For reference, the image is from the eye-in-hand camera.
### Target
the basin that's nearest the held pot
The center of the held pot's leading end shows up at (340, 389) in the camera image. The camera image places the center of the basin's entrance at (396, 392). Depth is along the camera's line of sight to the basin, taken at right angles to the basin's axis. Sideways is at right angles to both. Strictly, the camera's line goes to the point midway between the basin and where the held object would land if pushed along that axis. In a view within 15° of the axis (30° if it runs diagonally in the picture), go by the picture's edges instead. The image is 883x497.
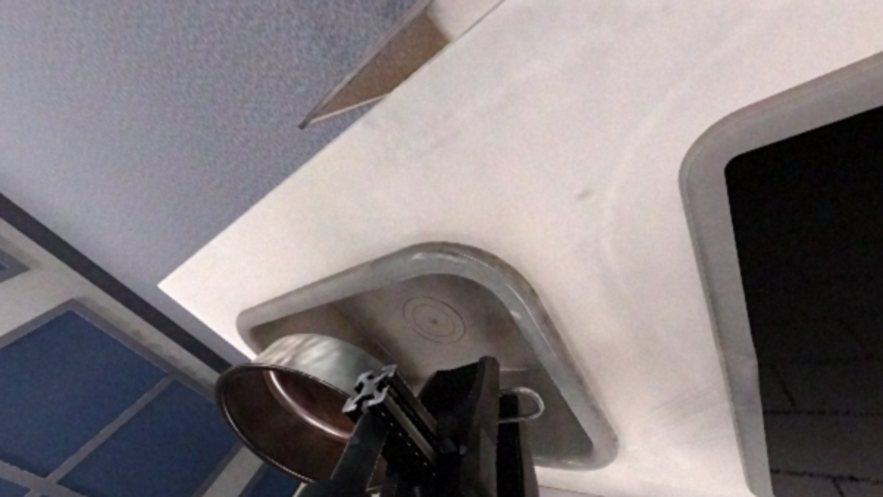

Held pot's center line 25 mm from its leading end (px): (311, 432)
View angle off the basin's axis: 68.8 degrees
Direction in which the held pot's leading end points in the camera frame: [0.21, -0.48, 0.85]
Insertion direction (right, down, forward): [0.31, -0.61, 0.74]
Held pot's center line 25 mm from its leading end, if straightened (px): (310, 435)
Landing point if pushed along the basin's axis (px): (361, 359)
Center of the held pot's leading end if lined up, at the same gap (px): (380, 423)
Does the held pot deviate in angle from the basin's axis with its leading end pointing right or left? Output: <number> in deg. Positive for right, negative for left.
-0.7
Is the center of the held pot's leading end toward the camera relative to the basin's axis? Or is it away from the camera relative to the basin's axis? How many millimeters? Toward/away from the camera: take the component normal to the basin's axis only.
Hard to tell from this view: somewhere between 22 mm toward and 11 mm toward. I'd look again from closer, or from another side.
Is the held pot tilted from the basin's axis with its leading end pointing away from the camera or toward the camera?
Away
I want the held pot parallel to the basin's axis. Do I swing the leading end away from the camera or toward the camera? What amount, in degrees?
Toward, 11.5 degrees
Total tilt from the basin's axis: 11.5 degrees
